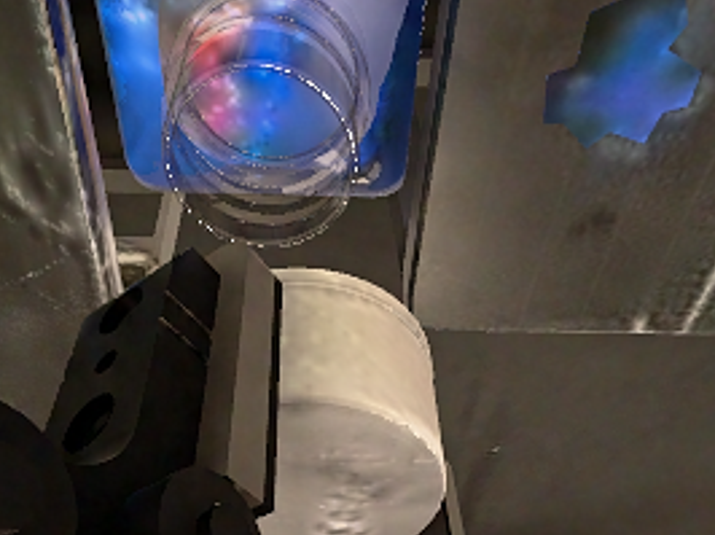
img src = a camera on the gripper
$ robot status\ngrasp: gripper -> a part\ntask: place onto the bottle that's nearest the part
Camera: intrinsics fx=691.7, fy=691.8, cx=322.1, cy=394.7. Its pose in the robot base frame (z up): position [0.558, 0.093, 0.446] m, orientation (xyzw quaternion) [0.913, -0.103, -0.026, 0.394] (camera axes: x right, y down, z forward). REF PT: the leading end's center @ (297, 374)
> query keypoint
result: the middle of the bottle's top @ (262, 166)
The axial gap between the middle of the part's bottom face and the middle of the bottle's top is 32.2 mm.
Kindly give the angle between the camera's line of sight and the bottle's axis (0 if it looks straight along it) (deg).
28°
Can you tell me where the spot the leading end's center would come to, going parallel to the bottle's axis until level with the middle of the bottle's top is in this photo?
(296, 253)
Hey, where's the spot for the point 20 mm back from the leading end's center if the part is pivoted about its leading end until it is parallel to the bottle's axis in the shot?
(298, 480)
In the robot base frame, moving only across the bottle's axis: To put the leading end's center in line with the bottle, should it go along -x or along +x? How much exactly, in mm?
-x, 1.4 mm
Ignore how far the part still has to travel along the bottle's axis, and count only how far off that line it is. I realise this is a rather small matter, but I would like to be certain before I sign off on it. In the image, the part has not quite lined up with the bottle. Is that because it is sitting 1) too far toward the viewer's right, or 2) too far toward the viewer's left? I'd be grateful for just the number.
1
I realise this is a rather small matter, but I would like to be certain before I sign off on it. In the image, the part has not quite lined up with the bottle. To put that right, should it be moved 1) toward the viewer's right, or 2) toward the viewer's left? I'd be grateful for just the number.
2
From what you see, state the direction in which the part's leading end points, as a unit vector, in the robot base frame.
[0.00, 0.01, -1.00]
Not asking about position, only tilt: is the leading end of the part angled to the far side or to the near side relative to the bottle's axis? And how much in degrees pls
near side, 1°
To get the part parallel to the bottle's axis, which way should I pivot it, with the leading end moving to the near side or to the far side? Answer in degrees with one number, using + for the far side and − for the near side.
1
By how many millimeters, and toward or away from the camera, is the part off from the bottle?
17.2 mm away from the camera.
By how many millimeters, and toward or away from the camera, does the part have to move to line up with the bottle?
17.2 mm toward the camera.
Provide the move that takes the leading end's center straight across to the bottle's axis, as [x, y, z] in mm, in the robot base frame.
[-1.4, 18.2, 0.0]
